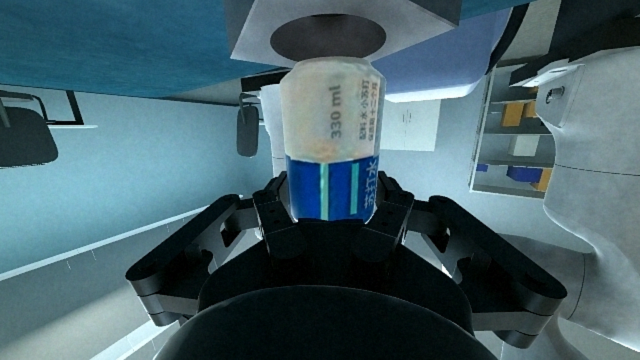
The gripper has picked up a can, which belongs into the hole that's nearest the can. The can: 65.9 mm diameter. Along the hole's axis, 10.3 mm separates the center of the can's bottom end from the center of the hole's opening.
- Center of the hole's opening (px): (327, 46)
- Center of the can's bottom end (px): (332, 65)
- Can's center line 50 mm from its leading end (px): (331, 146)
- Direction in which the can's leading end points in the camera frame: [-0.02, -0.94, -0.35]
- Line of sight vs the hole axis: 70.0°
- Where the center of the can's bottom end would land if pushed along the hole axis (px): (332, 46)
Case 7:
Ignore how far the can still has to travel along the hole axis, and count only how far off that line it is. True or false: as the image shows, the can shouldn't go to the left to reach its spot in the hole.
False
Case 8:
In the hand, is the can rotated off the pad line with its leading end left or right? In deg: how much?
Right, 0.4°
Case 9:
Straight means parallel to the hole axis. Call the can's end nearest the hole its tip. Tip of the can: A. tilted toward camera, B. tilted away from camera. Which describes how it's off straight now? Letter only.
A
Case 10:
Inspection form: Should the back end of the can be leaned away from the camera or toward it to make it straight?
The back end should be leaned 5.6° toward the camera.
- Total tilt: 5.6°
